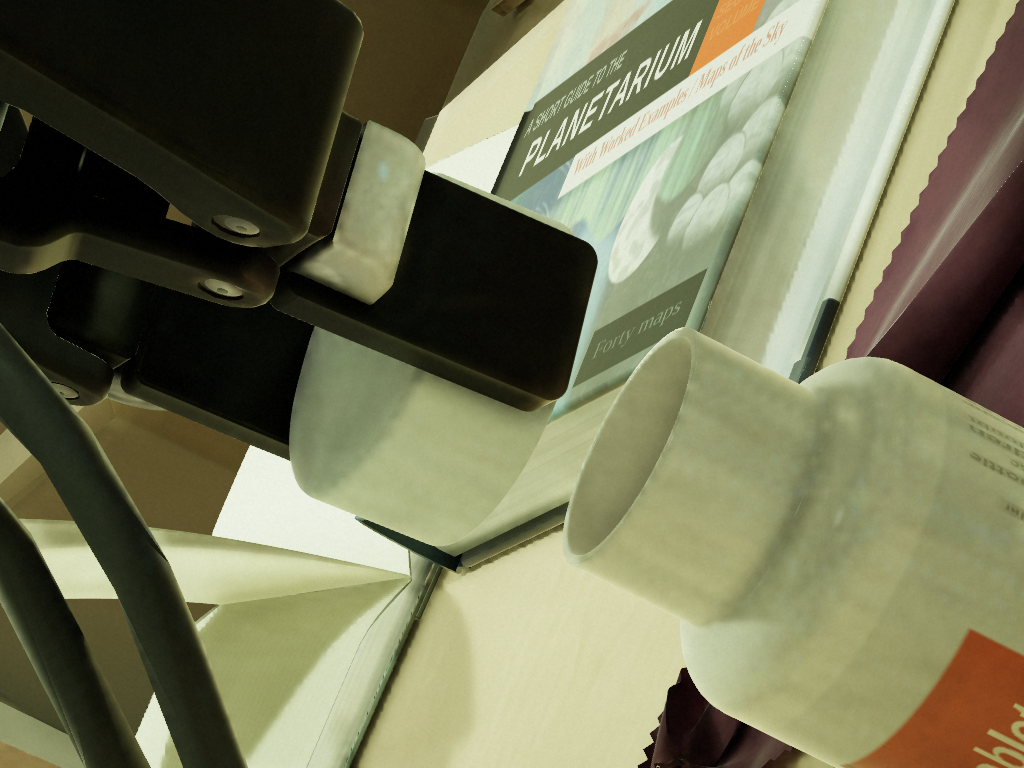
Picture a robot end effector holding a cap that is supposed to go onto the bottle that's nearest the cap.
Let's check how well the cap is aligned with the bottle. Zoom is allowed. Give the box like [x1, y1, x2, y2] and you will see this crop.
[400, 140, 900, 640]
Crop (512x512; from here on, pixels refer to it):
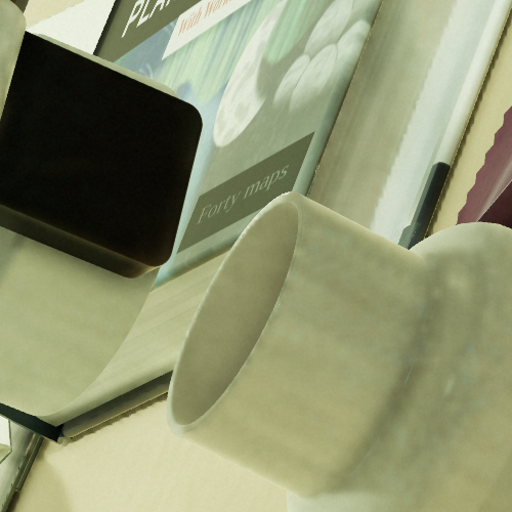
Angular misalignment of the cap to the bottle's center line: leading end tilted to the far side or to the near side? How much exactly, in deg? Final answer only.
far side, 8°
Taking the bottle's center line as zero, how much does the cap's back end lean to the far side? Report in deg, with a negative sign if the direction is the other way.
-8
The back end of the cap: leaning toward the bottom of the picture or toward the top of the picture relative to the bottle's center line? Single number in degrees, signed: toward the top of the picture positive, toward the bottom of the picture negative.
-4
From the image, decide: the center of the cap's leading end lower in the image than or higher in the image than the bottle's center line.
lower
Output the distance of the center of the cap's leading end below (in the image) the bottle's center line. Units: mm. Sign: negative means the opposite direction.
0.7
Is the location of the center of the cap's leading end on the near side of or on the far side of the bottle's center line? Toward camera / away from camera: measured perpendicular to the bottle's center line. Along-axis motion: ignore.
far side
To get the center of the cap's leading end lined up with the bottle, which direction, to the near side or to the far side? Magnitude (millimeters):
near side, 2.0 mm
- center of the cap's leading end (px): (97, 249)
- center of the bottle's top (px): (233, 312)
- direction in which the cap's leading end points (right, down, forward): [0.86, 0.35, 0.36]
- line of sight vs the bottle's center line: 75°
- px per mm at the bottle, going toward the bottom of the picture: 8.0
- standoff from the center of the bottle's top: 18.7 mm
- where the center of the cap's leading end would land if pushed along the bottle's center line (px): (227, 315)
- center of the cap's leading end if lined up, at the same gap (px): (103, 246)
